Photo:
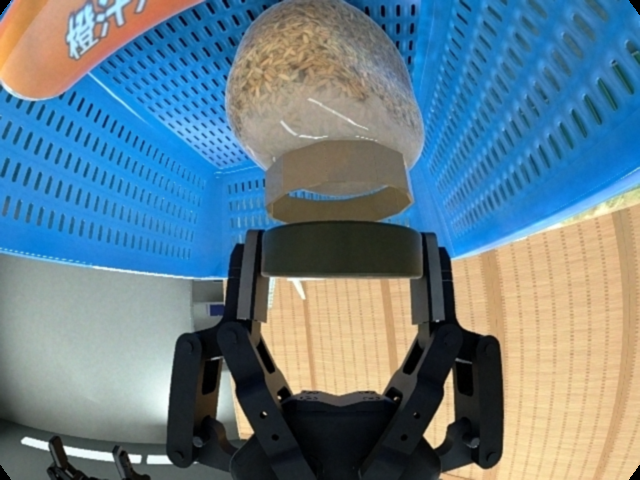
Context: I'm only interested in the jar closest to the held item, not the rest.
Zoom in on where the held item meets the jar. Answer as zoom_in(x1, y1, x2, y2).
zoom_in(170, 50, 440, 320)
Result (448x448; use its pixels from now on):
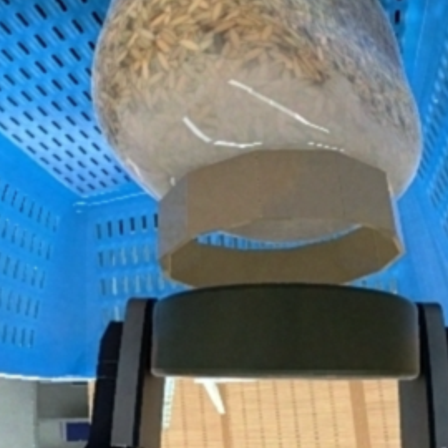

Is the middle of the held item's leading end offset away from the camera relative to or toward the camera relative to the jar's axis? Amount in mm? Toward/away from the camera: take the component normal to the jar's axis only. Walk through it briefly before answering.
Leading end at (285,309), jar at (282,265)
Gap along the axis ≈ 9.1 mm
Pushed straight on, it lands at (283,274)
Its miss has a component of 9.7 px away from the camera
Scale that way ≈ 1.15 px/mm
Offset = 9.7 / 1.15 = 8.4 mm
Answer: 8.4 mm away

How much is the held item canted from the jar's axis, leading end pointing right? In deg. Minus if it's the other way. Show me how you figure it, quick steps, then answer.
Leading end at (285,309)
10 mm back along its center line: (285,349)
If it were straight, that would be at (288,349)
The difference has a component of 3.3 px left
At about 4.01 px/mm, that's 3.3 / 4.01 = 0.8 mm
Its back end leans asin(0.8 / 10) = 5° that way, so its leading end points right
Answer: 5

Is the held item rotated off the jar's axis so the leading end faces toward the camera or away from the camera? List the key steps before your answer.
If it were straight, the held item would be seen about 79° from end-on
It's seen about 81° from end-on
Its back end leans 81 - 79 = 2° away from the camera, so its leading end points toward the camera
Answer: Toward

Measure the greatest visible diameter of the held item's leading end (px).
263

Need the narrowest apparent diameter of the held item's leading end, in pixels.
46

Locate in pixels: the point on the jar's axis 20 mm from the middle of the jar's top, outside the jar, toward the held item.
(289,348)
